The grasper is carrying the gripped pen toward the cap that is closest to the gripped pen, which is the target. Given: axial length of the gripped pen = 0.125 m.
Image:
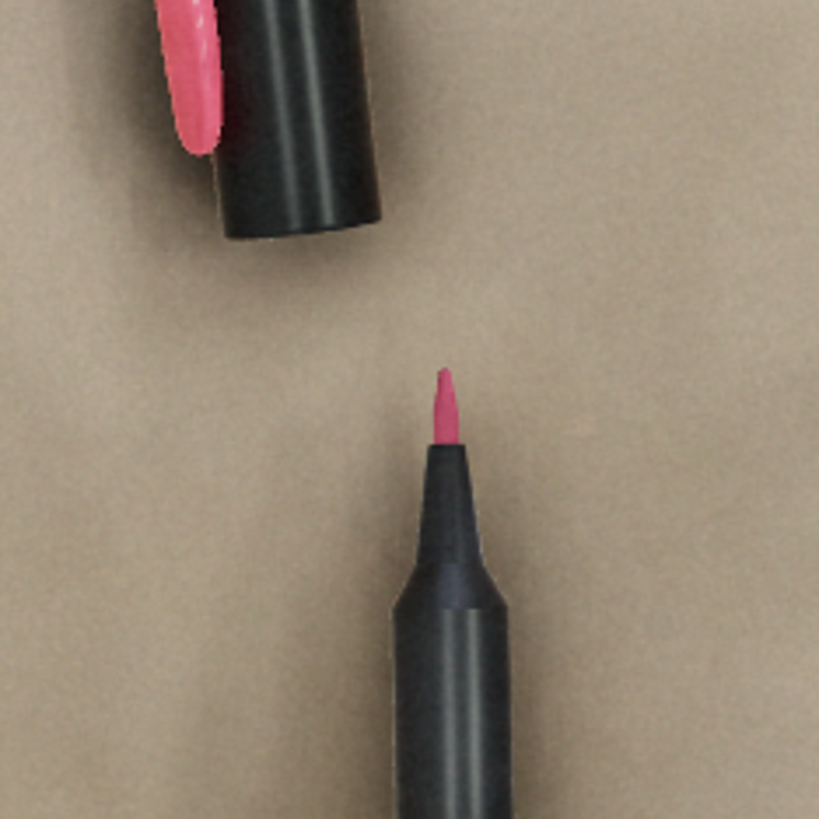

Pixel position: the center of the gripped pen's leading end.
[444, 367]
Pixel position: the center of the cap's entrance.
[303, 230]
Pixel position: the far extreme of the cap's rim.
[304, 226]
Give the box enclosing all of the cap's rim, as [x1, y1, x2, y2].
[238, 222, 368, 239]
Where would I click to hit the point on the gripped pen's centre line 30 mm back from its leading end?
[454, 800]
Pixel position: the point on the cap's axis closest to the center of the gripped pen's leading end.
[321, 383]
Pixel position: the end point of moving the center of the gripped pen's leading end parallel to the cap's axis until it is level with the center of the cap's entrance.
[430, 214]
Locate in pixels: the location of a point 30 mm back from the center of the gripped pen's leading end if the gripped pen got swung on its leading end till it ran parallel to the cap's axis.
[482, 780]
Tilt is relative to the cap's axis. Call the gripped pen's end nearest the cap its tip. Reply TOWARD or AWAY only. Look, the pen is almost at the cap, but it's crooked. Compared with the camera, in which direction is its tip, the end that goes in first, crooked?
AWAY
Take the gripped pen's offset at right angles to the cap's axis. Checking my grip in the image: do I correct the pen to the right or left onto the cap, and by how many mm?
Left, 9 mm
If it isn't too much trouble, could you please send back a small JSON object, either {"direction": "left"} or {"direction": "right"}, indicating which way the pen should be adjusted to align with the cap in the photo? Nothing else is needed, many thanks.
{"direction": "left"}
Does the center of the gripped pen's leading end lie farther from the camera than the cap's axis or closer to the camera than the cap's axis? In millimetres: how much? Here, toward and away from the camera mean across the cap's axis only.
Hard to tell from this view: probably between 6 mm closer and 10 mm farther. I'd look again from closer, or from another side.
